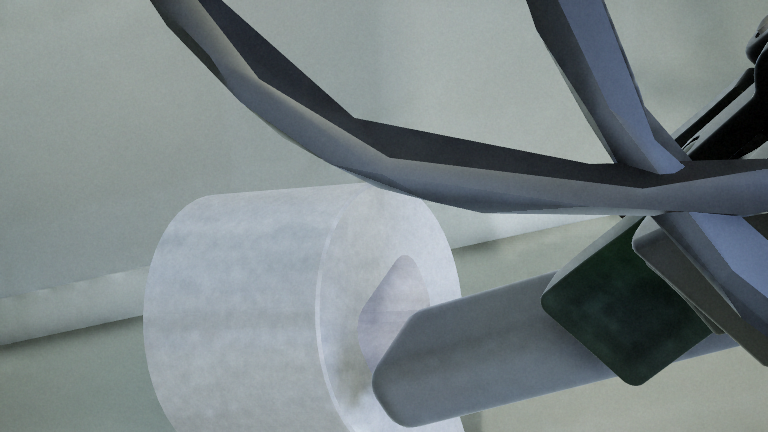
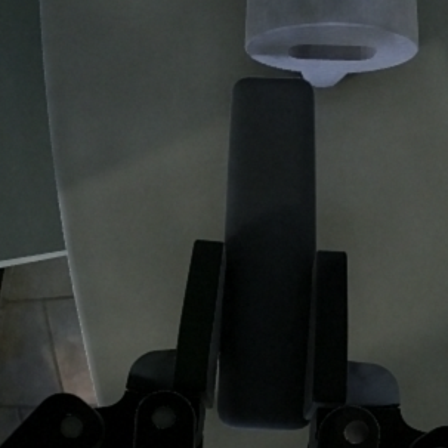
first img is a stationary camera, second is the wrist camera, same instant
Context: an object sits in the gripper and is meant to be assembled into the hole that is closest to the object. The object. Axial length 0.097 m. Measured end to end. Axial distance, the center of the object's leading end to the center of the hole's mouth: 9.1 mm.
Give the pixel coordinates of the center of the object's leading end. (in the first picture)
(398, 372)
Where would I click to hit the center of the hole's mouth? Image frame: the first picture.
(394, 318)
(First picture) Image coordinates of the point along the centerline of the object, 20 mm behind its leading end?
(486, 349)
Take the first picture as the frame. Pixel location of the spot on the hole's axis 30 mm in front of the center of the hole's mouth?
(535, 312)
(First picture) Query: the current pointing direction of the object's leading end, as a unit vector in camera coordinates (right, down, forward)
[-0.76, 0.25, 0.60]
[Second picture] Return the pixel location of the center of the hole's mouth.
(331, 52)
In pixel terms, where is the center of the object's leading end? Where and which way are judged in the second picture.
(273, 81)
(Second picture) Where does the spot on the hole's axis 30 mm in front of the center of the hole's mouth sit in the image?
(330, 154)
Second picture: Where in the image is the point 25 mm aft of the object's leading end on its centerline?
(271, 163)
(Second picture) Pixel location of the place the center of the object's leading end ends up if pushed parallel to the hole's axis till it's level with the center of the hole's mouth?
(274, 51)
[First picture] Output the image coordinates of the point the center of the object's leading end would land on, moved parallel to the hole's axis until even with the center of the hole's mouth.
(356, 374)
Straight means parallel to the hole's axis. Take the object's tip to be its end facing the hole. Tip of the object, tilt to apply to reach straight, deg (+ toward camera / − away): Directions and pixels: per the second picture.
12°
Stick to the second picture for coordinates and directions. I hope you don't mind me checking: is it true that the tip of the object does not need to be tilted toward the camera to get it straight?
No
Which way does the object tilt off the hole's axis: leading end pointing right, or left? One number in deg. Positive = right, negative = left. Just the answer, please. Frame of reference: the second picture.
-2
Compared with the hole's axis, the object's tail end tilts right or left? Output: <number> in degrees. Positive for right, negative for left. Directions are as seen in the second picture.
2
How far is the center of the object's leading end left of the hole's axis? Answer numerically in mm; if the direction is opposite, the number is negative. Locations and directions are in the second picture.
17.1
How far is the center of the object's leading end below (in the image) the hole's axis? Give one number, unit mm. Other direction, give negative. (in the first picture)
10.0
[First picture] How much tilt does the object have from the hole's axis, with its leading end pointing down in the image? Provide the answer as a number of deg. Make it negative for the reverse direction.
11
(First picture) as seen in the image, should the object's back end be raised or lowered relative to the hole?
it should be lowered.
